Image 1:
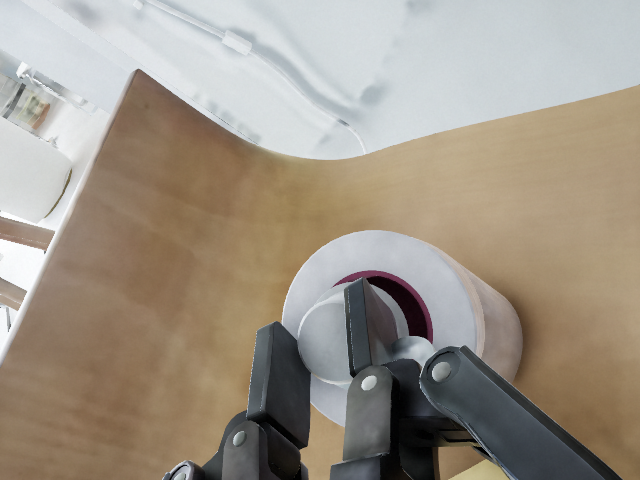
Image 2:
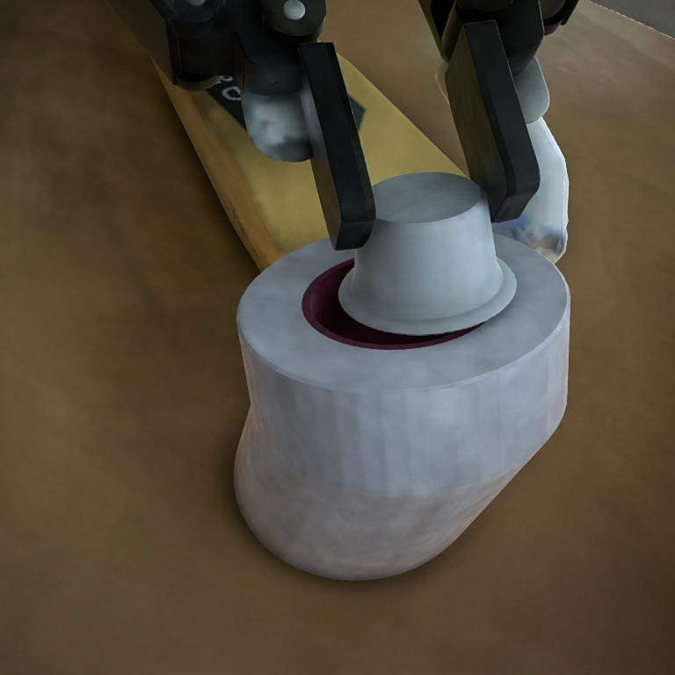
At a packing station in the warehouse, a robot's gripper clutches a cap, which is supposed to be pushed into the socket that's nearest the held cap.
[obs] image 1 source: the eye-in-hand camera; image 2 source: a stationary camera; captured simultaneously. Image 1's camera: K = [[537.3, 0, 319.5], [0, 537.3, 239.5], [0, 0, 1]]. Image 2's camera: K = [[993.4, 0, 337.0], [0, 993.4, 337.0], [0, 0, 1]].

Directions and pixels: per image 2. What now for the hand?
Shift the cap 5.8 mm left and 0.7 mm closer to the camera. Then push it straight in.
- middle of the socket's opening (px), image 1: (371, 331)
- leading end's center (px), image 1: (356, 335)
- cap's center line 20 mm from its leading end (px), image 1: (337, 341)
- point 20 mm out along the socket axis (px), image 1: (353, 336)
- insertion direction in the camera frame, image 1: [0.39, 0.07, 0.92]
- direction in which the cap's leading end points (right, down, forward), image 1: [0.38, 0.08, 0.92]
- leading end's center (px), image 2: (426, 288)
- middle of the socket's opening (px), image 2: (400, 295)
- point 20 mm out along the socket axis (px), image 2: (394, 212)
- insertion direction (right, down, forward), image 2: [0.10, 0.84, 0.53]
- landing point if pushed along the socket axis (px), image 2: (426, 291)
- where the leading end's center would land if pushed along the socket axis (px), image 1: (356, 335)
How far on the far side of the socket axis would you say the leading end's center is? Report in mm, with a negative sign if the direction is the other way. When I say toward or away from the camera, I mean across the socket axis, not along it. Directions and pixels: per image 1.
5.9
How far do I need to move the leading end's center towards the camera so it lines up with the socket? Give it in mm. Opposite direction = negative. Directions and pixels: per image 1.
5.9
